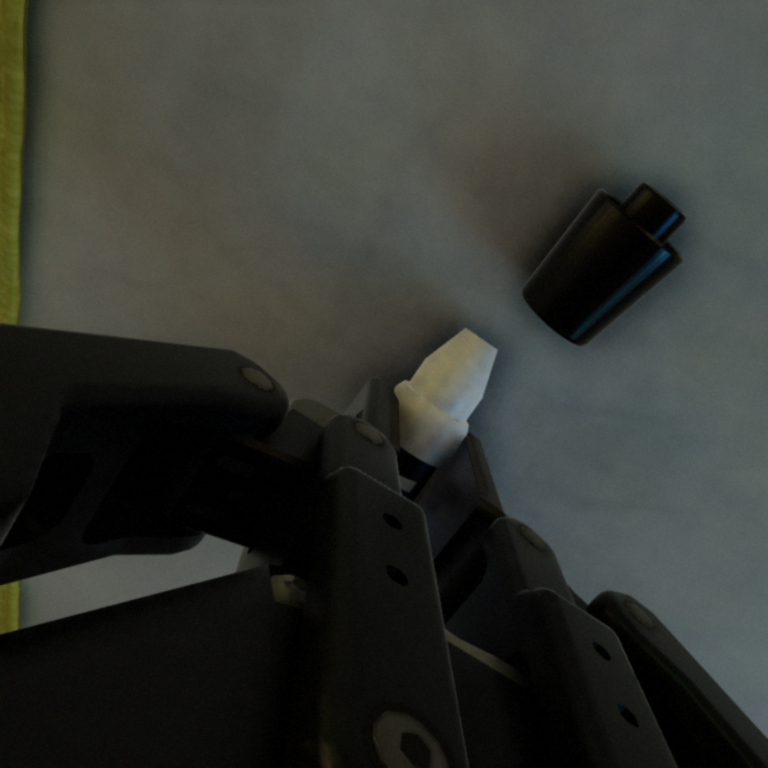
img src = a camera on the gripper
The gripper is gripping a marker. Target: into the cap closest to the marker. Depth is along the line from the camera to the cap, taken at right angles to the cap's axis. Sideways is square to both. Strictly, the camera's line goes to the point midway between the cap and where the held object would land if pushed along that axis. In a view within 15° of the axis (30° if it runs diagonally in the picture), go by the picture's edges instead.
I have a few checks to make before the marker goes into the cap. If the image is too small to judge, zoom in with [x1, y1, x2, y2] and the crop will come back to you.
[420, 190, 700, 470]
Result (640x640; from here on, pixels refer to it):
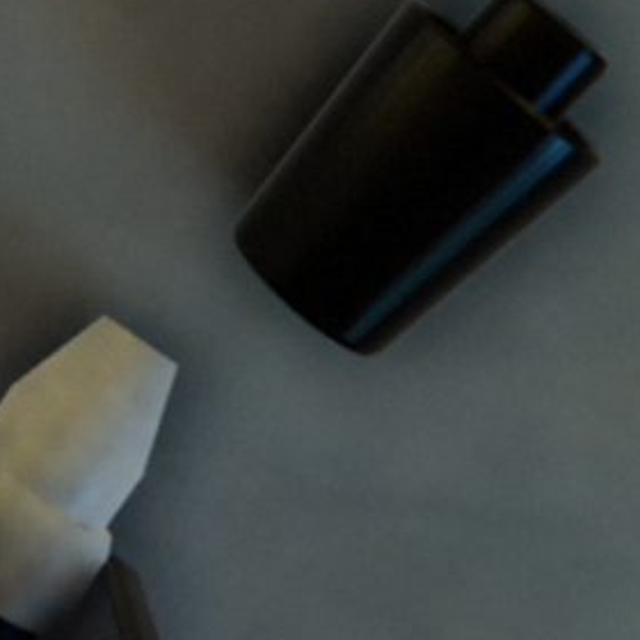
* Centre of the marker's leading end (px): (140, 339)
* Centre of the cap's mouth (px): (305, 289)
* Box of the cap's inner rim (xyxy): [238, 230, 372, 350]
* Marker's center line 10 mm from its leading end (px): (77, 430)
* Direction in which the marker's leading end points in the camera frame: [0.56, -0.82, -0.14]
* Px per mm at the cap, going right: 11.9
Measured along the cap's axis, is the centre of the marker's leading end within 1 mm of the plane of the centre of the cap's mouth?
No
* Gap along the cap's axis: 13.7 mm
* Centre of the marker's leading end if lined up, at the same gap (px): (198, 401)
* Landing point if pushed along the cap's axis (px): (243, 226)
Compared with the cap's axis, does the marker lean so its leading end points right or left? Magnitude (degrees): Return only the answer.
7° left
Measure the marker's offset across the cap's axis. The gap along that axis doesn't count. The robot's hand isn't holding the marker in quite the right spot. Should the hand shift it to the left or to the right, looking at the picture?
It should shift it to the right.
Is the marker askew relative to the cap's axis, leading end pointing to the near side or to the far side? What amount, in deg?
19° to the far side
